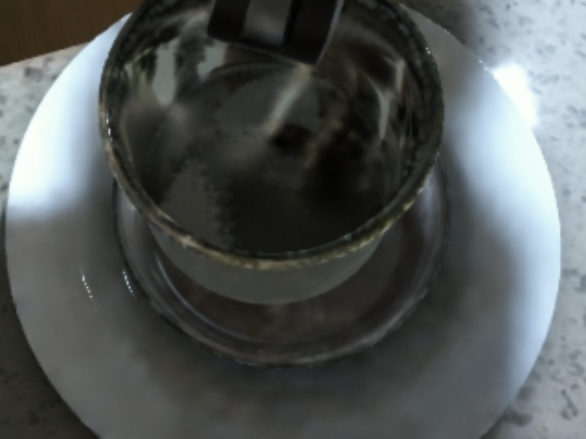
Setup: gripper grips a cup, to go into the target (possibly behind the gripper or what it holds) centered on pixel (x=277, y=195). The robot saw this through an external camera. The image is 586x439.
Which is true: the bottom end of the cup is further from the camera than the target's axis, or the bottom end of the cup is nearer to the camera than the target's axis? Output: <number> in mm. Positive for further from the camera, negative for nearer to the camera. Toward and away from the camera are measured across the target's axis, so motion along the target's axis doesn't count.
-4.1
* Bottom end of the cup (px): x=265, y=178
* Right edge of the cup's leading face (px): x=392, y=188
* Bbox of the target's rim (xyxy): [118, 51, 444, 361]
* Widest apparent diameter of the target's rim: 327 px
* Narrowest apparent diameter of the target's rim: 310 px
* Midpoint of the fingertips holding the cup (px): x=302, y=3
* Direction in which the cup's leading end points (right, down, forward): [0.12, 0.41, 0.91]
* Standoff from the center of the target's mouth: 32.0 mm
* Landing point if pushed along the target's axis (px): x=264, y=204
